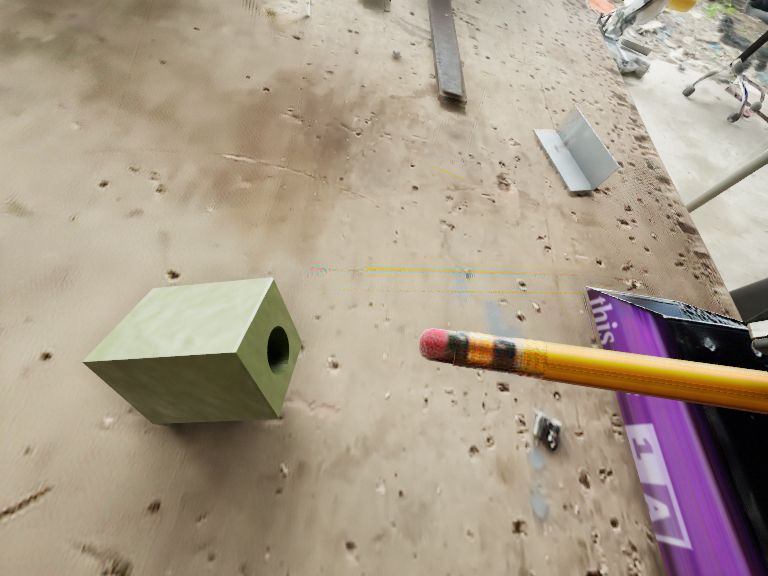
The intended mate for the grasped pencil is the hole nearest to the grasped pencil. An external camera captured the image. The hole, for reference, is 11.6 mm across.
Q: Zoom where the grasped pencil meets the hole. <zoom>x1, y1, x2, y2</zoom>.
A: <zoom>250, 120, 580, 450</zoom>
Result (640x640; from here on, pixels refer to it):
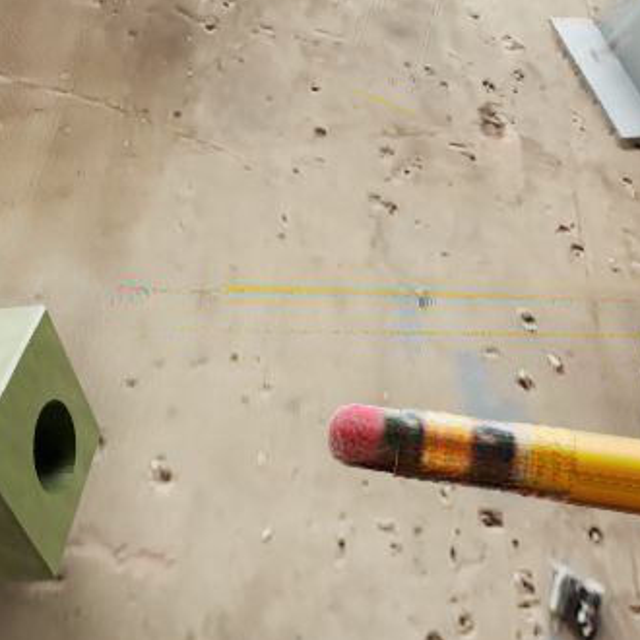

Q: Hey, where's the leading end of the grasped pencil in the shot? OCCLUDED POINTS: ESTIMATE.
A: (327, 431)

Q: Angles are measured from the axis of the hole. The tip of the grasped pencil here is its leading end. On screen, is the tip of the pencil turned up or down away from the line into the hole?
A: up

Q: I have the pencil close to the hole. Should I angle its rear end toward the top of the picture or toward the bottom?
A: Top

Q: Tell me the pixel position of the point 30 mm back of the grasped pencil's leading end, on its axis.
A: (603, 471)

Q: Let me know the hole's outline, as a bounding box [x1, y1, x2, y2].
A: [33, 399, 76, 495]

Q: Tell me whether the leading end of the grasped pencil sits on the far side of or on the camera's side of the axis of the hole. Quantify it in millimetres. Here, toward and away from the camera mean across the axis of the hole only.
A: 0 mm

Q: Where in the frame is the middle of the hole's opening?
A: (56, 446)

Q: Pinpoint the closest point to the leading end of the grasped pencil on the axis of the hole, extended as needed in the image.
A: (327, 429)

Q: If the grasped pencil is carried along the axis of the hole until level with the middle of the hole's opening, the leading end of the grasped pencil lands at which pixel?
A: (54, 449)

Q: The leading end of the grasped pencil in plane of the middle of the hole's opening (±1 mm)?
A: No

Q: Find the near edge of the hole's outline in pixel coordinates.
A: (33, 448)
